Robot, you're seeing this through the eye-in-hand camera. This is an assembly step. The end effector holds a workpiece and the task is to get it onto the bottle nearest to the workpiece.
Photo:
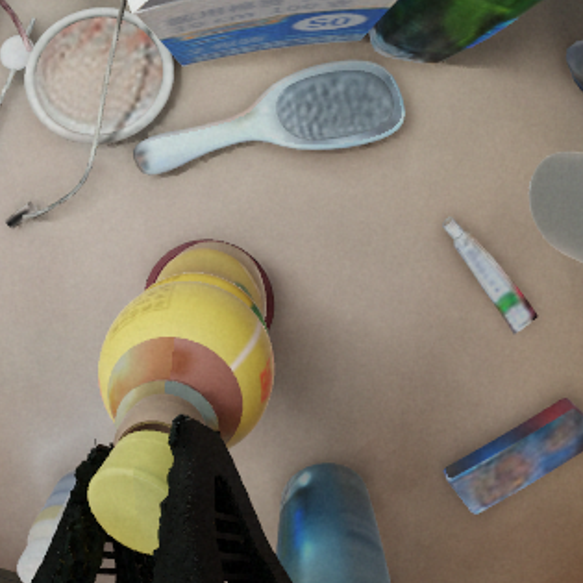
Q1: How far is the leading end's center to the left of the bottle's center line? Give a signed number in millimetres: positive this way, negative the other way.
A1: -3.3

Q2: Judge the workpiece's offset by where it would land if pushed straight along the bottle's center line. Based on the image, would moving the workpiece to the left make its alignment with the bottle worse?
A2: No

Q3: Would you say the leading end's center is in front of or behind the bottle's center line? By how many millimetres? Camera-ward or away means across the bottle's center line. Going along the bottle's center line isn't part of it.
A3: 1.2 mm behind

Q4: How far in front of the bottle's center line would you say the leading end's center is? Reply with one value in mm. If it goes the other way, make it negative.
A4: -1.2

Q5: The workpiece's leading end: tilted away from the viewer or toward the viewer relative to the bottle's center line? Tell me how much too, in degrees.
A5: 9° toward

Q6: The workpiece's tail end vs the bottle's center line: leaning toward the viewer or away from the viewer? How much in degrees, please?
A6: 9° away

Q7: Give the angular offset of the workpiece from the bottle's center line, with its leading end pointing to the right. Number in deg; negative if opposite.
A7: 11

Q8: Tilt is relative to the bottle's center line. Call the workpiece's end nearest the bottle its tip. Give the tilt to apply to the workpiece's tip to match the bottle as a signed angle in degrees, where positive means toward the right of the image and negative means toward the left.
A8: -11°

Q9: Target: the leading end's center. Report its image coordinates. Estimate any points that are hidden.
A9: (162, 476)

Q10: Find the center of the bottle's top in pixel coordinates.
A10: (156, 457)

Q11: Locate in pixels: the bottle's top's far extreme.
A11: (146, 490)

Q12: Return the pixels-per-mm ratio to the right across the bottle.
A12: 3.5

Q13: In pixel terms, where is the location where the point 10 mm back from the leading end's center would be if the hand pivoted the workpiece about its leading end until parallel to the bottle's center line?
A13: (155, 498)

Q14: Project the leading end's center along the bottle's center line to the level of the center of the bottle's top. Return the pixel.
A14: (166, 464)
